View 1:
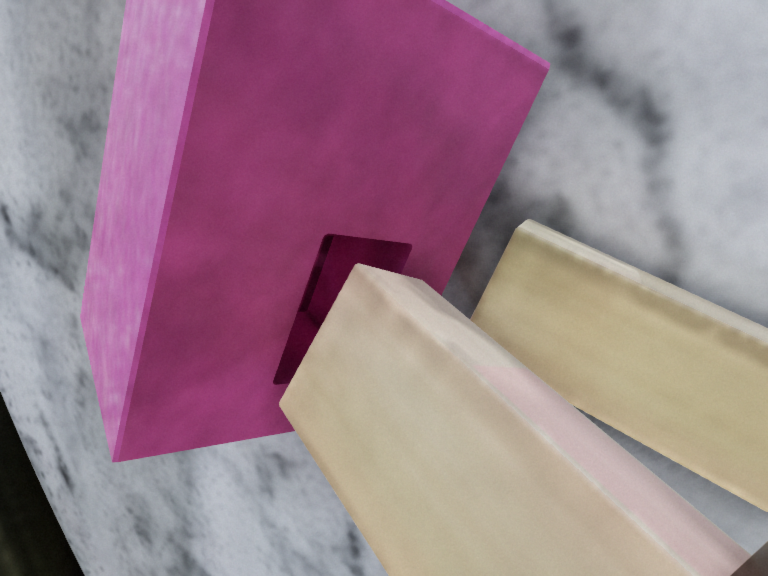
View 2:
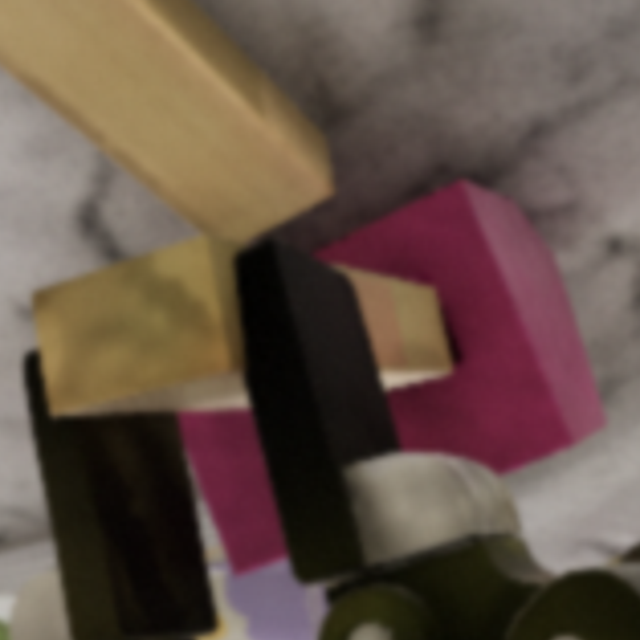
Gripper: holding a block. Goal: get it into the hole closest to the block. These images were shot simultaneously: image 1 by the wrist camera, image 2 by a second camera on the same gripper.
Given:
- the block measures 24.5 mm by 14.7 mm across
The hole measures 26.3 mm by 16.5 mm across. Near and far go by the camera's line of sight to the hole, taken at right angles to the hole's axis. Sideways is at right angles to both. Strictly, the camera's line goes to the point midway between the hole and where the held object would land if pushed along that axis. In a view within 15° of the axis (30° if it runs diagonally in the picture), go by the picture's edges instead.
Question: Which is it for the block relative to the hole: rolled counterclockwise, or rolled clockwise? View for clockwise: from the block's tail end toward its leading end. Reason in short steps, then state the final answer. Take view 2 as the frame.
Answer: Across its leading end, its midline runs from (369, 304) to (387, 389)
Matched to the hole, that would run from (362, 307) to (393, 387)
So it's rolled about 10° clockwise
=> Clockwise
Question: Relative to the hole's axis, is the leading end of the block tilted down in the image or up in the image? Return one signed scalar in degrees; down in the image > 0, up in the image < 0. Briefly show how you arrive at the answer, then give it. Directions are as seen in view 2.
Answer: Leading end at (378, 347)
50 mm back along its center line: (231, 336)
If it were straight, that would be at (236, 356)
The difference has a component of 20.3 px up in the image
At about 7.89 px/mm, that's 20.3 / 7.89 = 2.6 mm
Its tail end leans asin(2.6 / 50) = 3° that way, so its leading end points down in the image
=> +3
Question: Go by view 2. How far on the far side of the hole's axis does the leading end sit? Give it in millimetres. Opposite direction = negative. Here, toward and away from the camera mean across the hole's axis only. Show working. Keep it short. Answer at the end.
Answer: View 2: leading end at (378, 347), hole at (379, 345)
View 1: leading end at (351, 339), hole at (343, 314)
Let g be the gap along the axis, d the offset away from view 2's camera, and s the offset downward in view 2
s ≈ 0.2 mm
In view 2 it looks 0.2 mm out along the axis: 0.36 g + 0.93 d = 0.2
In view 1 it looks 3.7 mm out along the axis: 0.74 g - 0.22 d - 0.64 s = 3.7
Solving: g = 4.7 mm, d = -1.6 mm
=> -1.6
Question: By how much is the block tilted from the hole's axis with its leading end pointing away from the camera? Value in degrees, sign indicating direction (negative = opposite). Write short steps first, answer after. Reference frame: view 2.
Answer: If it were straight, the block would be seen about 21° from end-on
It's seen about 22° from end-on
Its tail end leans 22 - 21 = 1° away from the camera, so its leading end points towards the camera
=> -1
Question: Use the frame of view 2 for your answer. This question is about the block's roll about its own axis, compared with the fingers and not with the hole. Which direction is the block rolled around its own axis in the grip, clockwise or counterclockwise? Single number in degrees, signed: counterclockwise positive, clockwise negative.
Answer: -7
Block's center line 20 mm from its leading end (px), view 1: (437, 436)
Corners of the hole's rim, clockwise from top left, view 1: (324, 233), (413, 244), (356, 376), (271, 385)
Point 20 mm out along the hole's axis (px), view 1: (418, 401)
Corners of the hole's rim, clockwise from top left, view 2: (298, 332), (426, 270), (464, 359), (332, 417)
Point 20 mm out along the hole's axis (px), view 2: (333, 349)
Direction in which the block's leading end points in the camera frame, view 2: [0.42, 0.07, 0.91]
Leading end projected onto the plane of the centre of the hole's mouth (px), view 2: (387, 346)
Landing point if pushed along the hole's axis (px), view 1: (336, 321)
